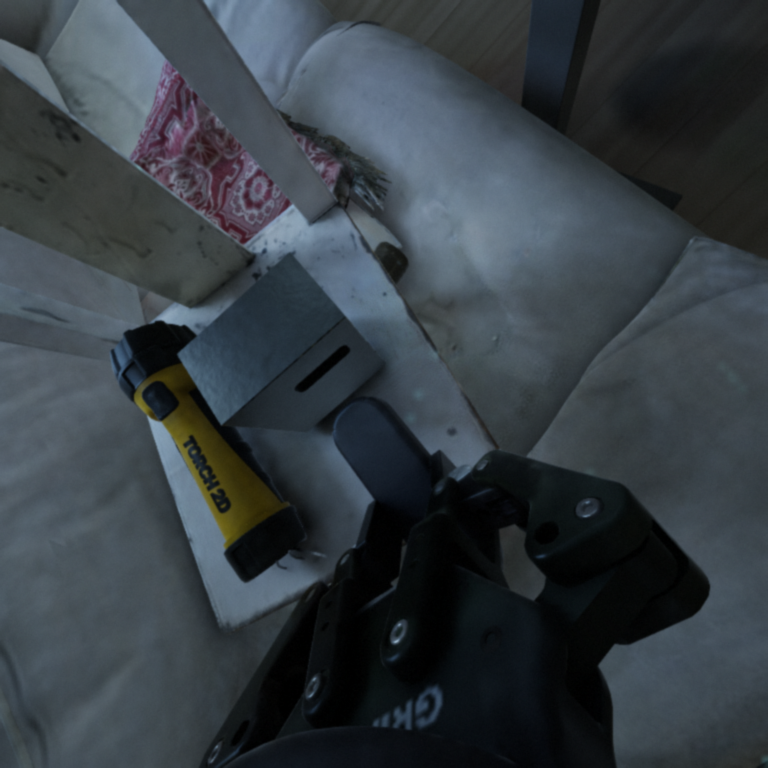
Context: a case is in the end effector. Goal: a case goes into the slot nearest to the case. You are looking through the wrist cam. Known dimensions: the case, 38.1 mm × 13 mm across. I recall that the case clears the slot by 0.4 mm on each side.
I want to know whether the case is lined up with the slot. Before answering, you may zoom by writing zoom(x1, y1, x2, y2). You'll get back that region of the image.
zoom(270, 300, 500, 530)
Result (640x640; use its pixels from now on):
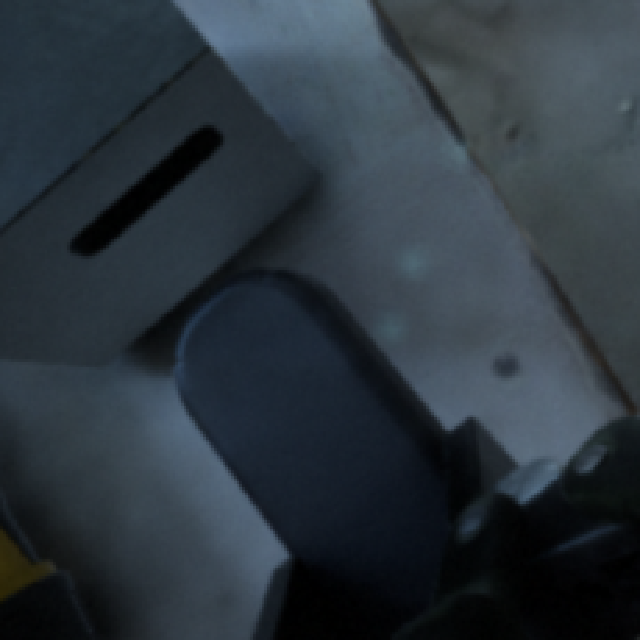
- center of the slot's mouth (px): [147, 193]
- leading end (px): [214, 295]
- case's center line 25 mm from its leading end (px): [289, 392]
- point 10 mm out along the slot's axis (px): [175, 228]
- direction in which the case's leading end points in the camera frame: [-0.61, -0.74, 0.26]
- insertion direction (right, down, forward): [-0.62, -0.74, 0.28]
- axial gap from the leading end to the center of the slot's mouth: 25 mm
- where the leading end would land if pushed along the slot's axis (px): [144, 204]

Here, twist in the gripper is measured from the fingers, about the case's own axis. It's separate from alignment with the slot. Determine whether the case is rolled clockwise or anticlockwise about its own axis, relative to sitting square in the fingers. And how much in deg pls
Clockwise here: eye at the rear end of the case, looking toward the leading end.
anticlockwise, 5°

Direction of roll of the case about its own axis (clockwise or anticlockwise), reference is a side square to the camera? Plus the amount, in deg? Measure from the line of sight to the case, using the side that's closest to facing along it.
anticlockwise, 25°

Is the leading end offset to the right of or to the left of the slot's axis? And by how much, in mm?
left, 2 mm

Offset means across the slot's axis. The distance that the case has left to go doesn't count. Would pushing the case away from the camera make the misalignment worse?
Yes

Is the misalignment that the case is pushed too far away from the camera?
Yes

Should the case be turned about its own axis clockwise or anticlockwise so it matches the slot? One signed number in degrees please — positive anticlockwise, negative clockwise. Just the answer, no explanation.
-14

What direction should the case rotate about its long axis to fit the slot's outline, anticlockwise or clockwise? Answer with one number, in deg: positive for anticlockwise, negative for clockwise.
-14
